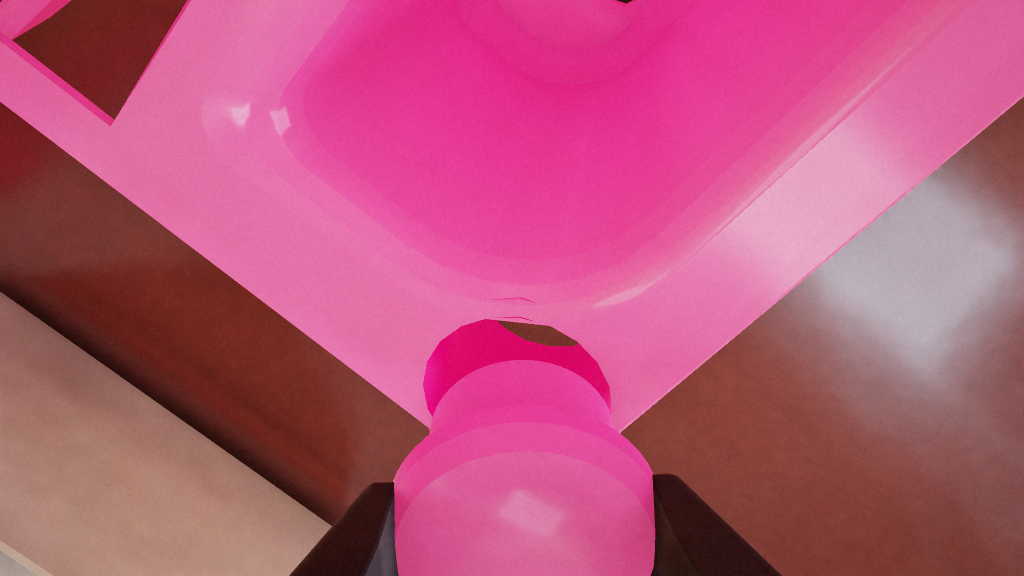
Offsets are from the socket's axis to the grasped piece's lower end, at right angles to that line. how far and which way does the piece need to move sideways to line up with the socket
2.0 mm left
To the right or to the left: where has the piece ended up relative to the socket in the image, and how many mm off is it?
To the right, 2.0 mm
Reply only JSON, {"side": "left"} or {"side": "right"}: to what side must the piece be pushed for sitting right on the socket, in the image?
{"side": "left"}
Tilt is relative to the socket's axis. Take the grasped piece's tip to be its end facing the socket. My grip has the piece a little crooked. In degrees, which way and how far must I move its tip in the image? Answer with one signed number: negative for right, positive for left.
-11°
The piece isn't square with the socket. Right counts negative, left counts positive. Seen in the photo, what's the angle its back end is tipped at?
-11°
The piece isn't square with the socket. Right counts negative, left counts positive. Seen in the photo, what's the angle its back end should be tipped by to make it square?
11°
